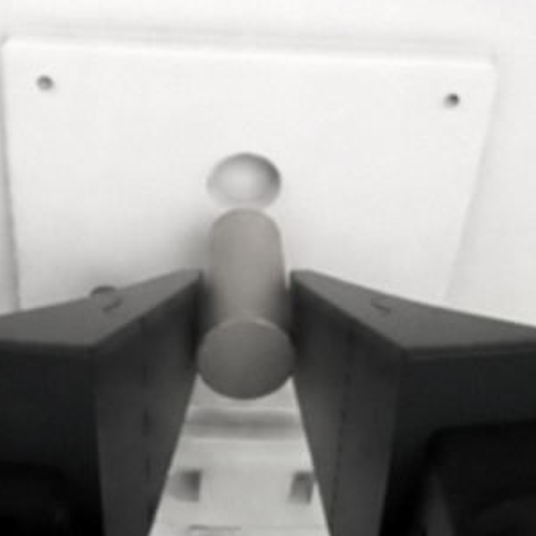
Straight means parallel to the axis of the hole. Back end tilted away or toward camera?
toward

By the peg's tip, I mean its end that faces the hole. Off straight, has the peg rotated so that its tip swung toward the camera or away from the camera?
Away from the camera

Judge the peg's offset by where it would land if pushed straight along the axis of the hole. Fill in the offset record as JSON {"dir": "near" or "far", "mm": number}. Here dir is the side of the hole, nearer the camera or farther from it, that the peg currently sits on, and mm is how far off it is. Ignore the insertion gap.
{"dir": "far", "mm": 3}

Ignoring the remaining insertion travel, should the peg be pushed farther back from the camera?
No.
